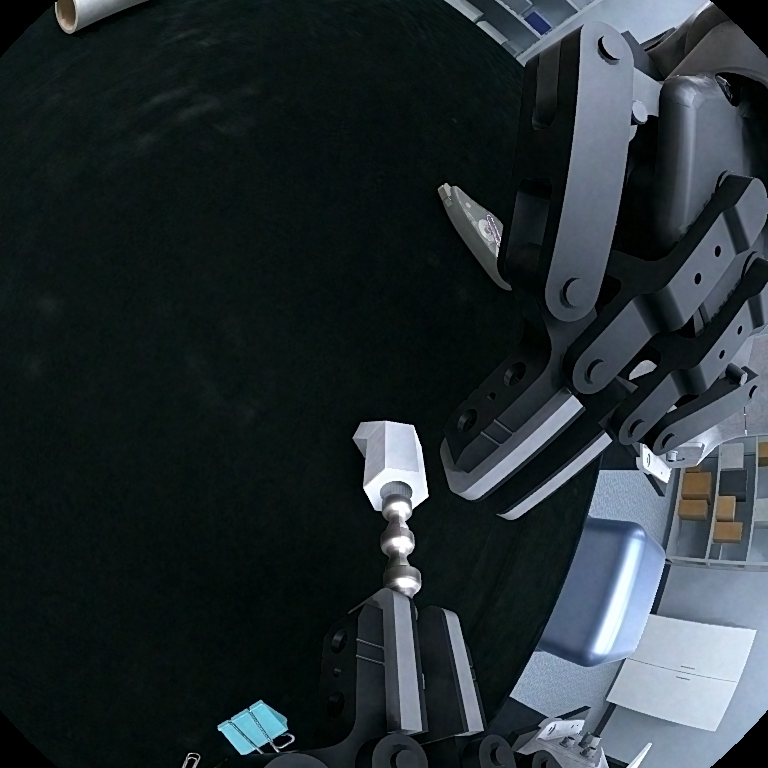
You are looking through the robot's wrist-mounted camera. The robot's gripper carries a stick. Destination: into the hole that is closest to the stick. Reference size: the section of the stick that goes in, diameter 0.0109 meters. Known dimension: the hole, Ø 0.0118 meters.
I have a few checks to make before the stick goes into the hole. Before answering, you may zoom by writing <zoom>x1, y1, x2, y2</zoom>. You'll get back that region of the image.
<zoom>310, 460, 450, 600</zoom>
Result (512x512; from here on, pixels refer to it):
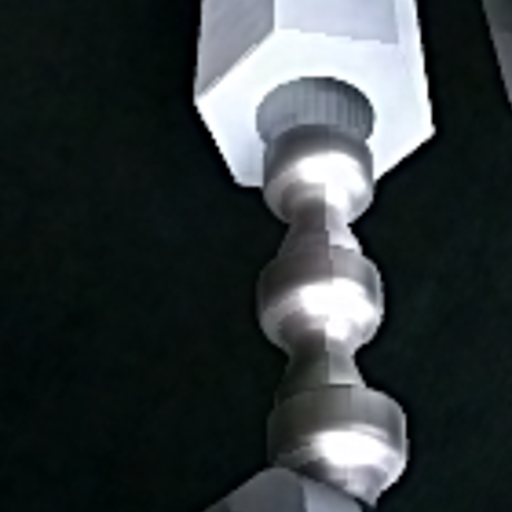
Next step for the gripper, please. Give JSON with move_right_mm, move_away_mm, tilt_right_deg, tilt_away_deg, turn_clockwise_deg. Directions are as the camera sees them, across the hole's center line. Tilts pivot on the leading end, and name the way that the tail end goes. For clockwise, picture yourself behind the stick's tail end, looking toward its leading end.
{"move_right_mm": -0.1, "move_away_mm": -3.4, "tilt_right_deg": 0, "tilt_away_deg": 0, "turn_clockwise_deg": 0}
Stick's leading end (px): [317, 160]
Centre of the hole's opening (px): [315, 120]
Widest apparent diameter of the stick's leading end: 111 px
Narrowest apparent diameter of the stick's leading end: 78 px
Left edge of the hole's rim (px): [254, 122]
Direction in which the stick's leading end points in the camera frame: [0.01, -0.42, 0.91]
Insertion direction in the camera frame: [0.01, -0.41, 0.91]
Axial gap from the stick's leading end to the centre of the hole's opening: 2.2 mm
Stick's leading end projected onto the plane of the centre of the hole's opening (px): [317, 145]
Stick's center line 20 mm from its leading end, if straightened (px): [322, 315]
